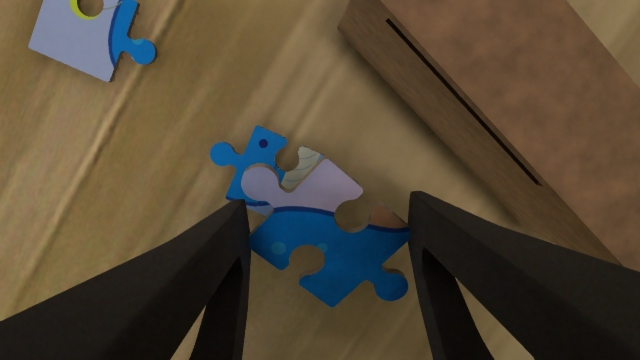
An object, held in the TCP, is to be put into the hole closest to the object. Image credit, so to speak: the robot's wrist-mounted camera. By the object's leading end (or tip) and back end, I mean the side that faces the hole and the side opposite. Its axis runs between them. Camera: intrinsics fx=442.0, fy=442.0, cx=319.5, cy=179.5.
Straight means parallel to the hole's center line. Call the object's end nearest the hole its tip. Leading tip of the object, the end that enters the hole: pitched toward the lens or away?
Toward the lens
